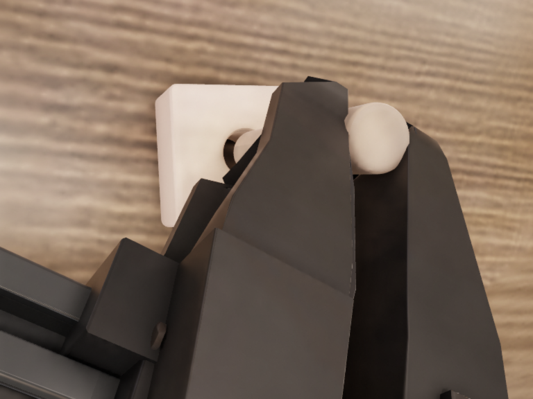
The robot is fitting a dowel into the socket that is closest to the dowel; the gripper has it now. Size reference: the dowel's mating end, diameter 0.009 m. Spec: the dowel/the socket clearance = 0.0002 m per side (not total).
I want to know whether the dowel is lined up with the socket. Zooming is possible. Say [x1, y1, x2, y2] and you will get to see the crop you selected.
[200, 100, 300, 200]
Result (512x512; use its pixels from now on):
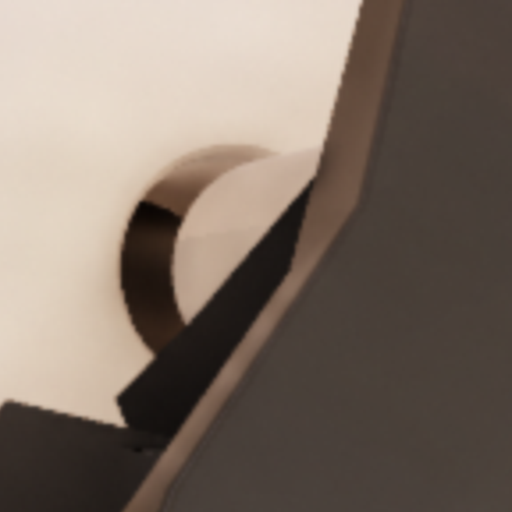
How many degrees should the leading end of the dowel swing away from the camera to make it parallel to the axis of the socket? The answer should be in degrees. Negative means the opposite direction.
-3
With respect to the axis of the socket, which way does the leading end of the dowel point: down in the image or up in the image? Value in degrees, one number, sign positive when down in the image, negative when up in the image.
-2
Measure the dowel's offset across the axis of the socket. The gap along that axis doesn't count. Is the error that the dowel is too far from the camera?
Yes
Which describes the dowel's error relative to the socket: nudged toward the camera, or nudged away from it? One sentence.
It's nudged away from the camera.
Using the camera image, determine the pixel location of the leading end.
(280, 272)
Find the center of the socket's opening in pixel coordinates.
(243, 271)
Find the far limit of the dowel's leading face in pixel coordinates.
(383, 241)
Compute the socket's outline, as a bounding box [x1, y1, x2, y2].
[123, 145, 359, 395]
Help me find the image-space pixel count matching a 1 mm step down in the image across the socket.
25.1
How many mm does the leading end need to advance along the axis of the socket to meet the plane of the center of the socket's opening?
2.1 mm
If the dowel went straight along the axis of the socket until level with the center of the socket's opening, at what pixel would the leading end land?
(262, 278)
